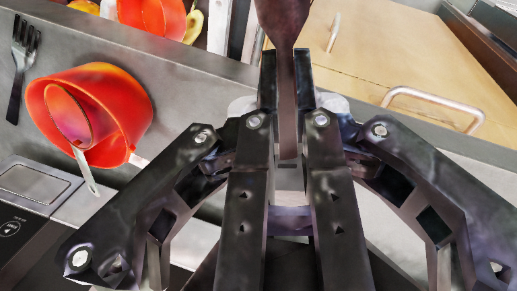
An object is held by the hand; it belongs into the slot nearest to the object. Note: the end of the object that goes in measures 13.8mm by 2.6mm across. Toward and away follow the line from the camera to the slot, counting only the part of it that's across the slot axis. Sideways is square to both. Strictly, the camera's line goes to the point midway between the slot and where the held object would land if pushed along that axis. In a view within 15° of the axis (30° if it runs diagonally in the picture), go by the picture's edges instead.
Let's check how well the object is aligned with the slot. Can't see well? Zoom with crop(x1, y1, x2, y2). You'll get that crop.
crop(240, 100, 340, 200)
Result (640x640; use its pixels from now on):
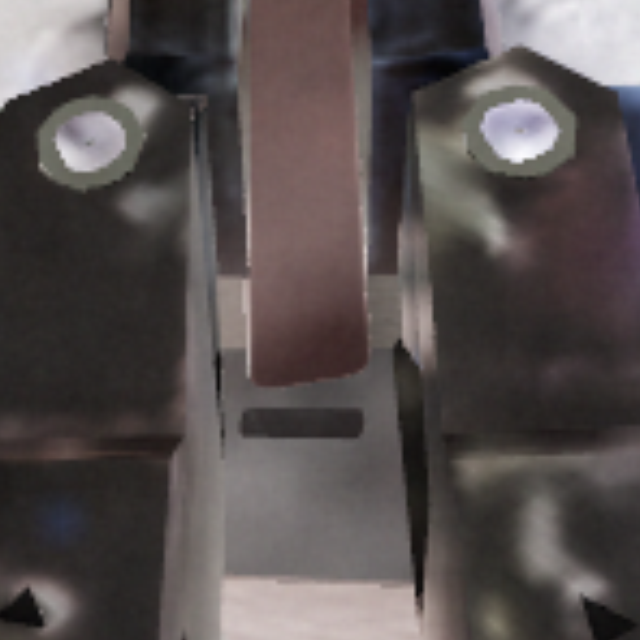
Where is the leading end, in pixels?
[309, 376]
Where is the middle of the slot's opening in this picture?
[301, 423]
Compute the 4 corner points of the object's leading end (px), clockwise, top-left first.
[251, 375], [362, 357], [367, 377], [255, 394]
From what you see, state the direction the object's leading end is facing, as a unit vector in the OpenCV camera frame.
[0.11, 0.53, 0.84]
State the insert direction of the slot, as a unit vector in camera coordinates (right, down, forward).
[0.31, 0.49, 0.81]
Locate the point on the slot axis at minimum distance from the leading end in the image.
[279, 381]
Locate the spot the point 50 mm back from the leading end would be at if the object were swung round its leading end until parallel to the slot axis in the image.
[188, 127]
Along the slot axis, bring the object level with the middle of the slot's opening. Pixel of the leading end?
[329, 418]
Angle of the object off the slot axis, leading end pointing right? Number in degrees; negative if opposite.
-11
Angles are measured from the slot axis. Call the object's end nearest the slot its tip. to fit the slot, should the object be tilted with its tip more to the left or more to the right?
right
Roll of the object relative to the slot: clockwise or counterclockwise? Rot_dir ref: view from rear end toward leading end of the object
Counterclockwise
